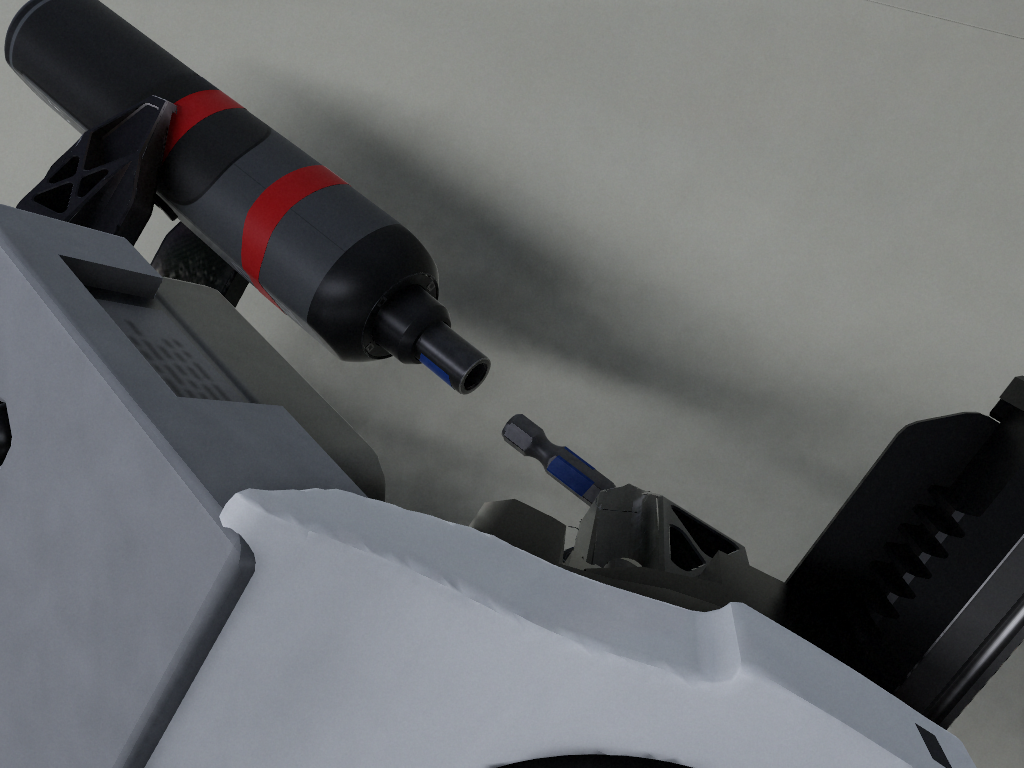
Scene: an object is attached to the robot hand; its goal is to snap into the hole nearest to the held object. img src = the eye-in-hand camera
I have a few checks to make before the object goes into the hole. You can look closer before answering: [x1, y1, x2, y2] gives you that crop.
[410, 290, 620, 500]
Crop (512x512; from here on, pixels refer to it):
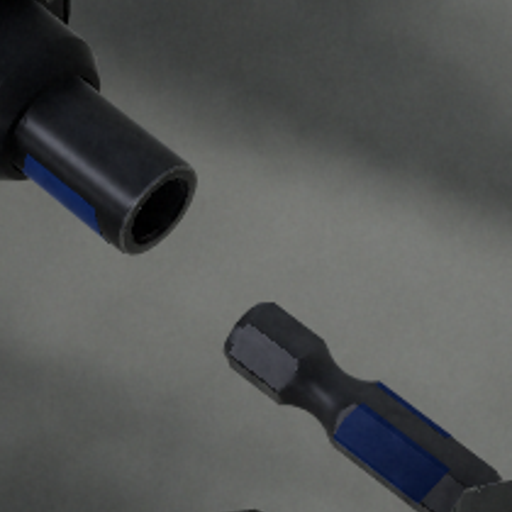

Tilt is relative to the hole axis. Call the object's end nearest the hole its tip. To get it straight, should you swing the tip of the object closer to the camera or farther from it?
farther

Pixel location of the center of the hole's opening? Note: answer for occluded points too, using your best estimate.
[159, 211]

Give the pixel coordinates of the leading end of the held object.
[242, 327]

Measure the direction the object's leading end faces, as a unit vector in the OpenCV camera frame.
[-0.77, -0.57, 0.28]

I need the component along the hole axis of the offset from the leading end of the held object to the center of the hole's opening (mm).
15 mm

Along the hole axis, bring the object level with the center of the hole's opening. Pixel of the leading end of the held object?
[124, 231]

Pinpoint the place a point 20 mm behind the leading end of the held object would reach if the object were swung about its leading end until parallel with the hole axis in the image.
[413, 467]

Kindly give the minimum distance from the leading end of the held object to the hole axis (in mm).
5 mm
